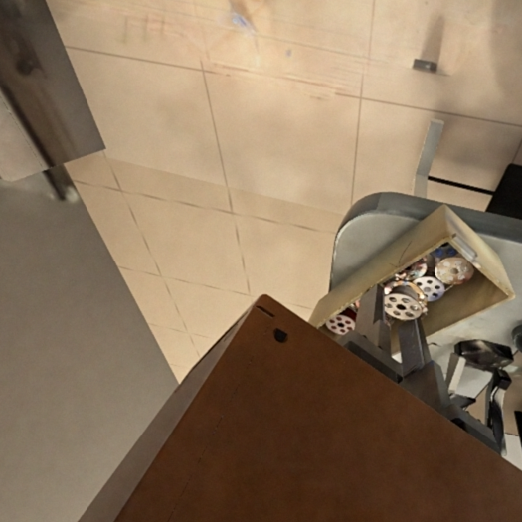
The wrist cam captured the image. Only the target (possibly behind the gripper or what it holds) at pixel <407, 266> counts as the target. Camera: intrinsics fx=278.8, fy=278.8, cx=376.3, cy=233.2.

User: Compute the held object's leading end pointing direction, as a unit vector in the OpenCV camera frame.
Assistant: [0.27, -0.64, 0.72]
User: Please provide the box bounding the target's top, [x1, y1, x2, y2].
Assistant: [389, 252, 426, 280]
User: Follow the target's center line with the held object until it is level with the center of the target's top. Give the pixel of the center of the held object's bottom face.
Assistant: [406, 268]
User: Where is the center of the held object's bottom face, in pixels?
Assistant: [404, 293]
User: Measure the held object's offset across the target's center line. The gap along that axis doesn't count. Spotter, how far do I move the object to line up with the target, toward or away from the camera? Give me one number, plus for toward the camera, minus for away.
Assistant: +2 mm
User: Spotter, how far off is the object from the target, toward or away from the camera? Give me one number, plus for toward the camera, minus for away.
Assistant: -2 mm
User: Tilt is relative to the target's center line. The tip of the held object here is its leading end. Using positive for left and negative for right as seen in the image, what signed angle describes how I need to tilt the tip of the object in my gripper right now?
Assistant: 6°
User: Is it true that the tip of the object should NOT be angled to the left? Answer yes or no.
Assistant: no
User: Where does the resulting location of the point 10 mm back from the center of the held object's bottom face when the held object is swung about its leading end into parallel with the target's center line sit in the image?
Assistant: [402, 305]
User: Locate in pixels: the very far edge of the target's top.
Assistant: [406, 280]
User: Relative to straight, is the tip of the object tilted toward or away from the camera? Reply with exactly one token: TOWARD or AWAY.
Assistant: TOWARD
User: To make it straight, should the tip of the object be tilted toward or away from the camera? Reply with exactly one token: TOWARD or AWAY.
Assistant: AWAY
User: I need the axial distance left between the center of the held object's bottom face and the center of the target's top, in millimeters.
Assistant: 23
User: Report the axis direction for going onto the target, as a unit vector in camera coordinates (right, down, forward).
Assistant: [0.16, -0.57, 0.80]
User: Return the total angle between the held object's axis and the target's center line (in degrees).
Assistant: 9
